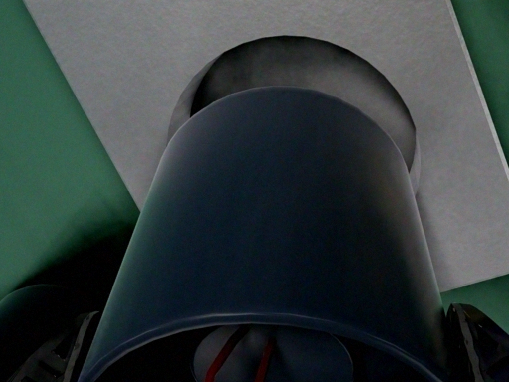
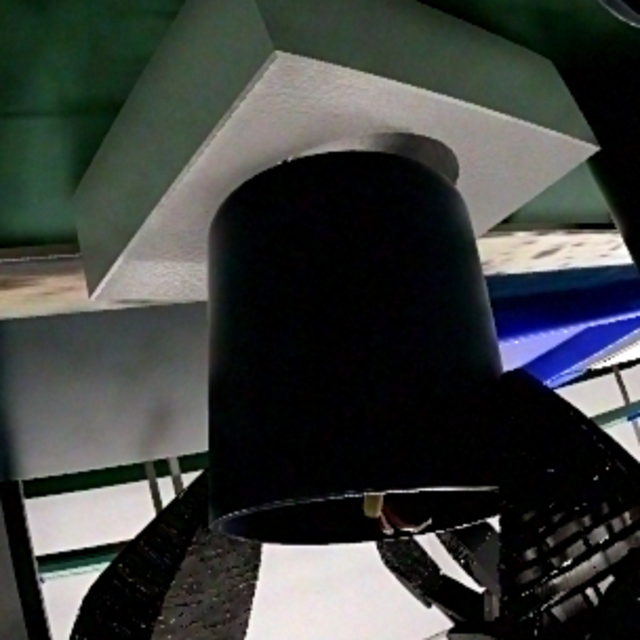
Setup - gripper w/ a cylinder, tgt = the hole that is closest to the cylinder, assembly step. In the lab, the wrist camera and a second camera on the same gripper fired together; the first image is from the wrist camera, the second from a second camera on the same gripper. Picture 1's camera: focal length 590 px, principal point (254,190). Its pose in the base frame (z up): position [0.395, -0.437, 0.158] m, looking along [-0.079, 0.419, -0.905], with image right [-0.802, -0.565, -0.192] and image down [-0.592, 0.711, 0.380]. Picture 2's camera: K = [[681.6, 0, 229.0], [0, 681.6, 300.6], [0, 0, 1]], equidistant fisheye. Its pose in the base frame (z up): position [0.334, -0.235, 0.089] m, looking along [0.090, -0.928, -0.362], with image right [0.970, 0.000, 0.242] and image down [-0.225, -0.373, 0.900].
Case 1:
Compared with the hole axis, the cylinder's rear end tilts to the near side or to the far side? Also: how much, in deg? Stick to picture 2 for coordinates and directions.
near side, 10°
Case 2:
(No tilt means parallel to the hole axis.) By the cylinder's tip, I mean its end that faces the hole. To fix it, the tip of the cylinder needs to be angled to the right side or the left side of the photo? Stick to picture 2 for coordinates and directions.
It needs to be angled to the left side.
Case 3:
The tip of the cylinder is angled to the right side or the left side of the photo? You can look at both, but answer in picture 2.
It is angled to the right side.
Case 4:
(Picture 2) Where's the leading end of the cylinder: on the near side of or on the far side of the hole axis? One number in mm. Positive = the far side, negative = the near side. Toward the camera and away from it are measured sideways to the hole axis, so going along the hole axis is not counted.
-5.3
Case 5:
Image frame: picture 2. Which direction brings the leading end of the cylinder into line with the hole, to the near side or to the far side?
far side
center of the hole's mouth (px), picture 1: (288,166)
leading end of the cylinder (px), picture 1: (281,196)
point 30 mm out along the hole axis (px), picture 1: (268,214)
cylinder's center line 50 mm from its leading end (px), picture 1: (272,356)
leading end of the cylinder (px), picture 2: (338,231)
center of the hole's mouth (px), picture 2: (336,212)
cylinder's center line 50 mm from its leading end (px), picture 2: (360,434)
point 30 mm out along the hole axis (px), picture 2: (375,322)
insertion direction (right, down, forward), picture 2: [-0.24, -0.90, 0.36]
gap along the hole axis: 7.3 mm
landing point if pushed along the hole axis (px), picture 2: (329,205)
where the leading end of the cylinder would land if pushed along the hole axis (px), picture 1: (285,185)
